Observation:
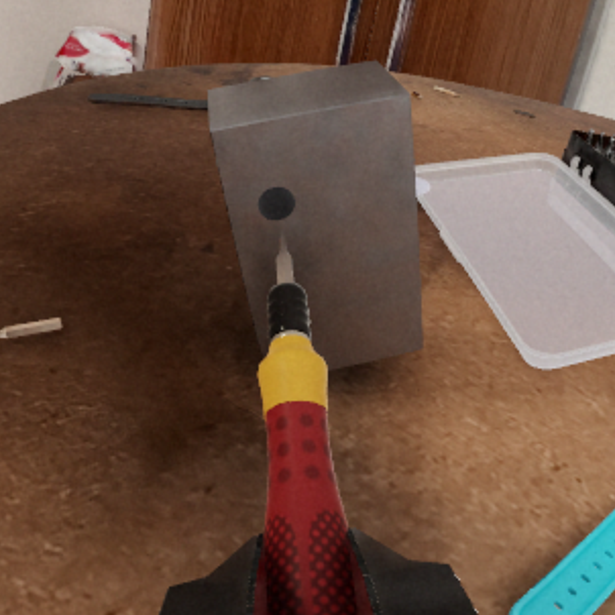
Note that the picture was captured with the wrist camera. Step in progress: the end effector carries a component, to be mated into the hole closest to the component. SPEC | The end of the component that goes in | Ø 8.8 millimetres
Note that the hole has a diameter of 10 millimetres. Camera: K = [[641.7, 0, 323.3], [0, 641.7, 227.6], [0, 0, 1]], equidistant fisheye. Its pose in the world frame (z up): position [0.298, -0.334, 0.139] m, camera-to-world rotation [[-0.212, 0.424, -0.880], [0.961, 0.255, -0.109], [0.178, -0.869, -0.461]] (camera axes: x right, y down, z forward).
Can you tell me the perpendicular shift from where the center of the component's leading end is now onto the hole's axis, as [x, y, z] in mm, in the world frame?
[1.0, -2.4, 8.4]
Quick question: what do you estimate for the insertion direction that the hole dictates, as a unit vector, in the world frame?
[-0.92, -0.39, 0.00]
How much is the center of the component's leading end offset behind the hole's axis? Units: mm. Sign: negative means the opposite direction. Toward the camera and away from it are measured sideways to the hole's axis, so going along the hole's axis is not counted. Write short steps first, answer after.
Leading end at (282, 235), hole at (276, 203)
Gap along the axis ≈ 1.5 mm
Pushed straight in, it lands at (281, 232)
Its miss has a component of 28.7 px away from the viewer
Scale that way ≈ 3.25 px/mm
Offset = 28.7 / 3.25 = 8.8 mm
So: 8.8
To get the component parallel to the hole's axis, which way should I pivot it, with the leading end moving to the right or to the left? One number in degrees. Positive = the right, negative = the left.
-7
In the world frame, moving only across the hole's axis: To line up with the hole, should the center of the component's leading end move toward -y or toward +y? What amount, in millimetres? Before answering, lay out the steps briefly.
Move to the right ≈ 0.6 mm, along [-0.37, 0.86, 0.36]
Move away from the viewer ≈ -8.8 mm, along [-0.14, 0.33, -0.93]
y: 0.6 × 0.86 + -8.8 × 0.33 = -2.4 mm
So: 2.4 mm -y
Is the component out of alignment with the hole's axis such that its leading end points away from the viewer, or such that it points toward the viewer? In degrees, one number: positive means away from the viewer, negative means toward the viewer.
-14
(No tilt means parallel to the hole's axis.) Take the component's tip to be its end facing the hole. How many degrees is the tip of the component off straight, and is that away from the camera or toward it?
14°, toward the camera
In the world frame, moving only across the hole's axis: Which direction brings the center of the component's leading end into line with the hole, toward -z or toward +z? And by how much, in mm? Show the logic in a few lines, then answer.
Move to the right ≈ 0.6 mm, along [-0.37, 0.86, 0.36]
Move away from the viewer ≈ -8.8 mm, along [-0.14, 0.33, -0.93]
z: 0.6 × 0.36 + -8.8 × -0.93 = 8.4 mm
So: 8.4 mm +z
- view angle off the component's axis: 45°
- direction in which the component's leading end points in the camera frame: [-0.10, -0.70, 0.70]
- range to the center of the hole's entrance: 17.0 cm
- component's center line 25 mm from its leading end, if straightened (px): (295, 287)
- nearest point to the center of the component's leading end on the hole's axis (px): (277, 206)
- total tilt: 16°
